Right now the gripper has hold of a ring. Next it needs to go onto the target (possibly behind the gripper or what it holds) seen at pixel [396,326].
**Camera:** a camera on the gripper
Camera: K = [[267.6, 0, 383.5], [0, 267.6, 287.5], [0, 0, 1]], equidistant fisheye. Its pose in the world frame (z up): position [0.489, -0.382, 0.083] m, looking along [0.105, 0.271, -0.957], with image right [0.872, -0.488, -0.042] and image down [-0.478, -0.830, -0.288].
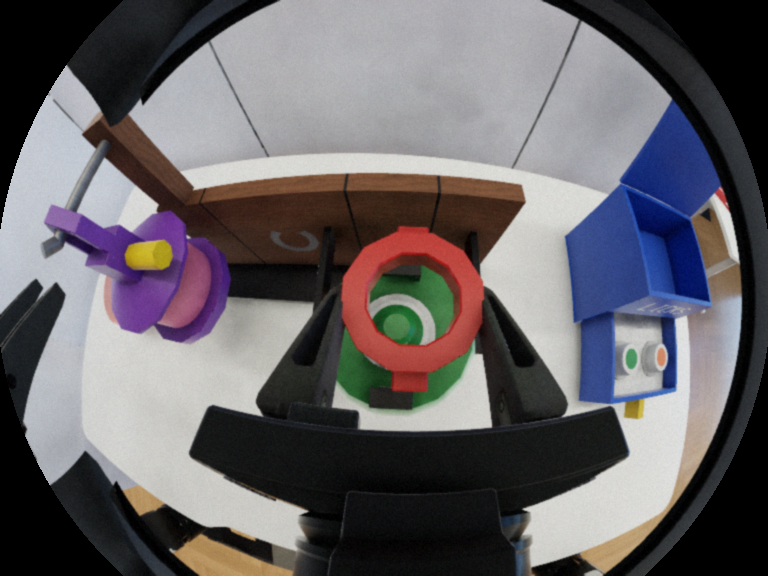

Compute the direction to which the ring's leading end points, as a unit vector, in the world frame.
[-0.01, 0.01, -1.00]
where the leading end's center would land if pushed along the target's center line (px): (409,312)
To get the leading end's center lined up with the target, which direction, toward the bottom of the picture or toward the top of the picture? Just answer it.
down
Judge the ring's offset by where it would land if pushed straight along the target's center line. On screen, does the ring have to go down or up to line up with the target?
Down
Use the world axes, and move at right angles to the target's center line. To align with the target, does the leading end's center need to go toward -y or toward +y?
-y
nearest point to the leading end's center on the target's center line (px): (396,320)
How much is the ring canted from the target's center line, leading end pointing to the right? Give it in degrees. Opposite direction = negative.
-0.5
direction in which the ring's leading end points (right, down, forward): [0.03, 0.28, 0.96]
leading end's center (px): (411,304)
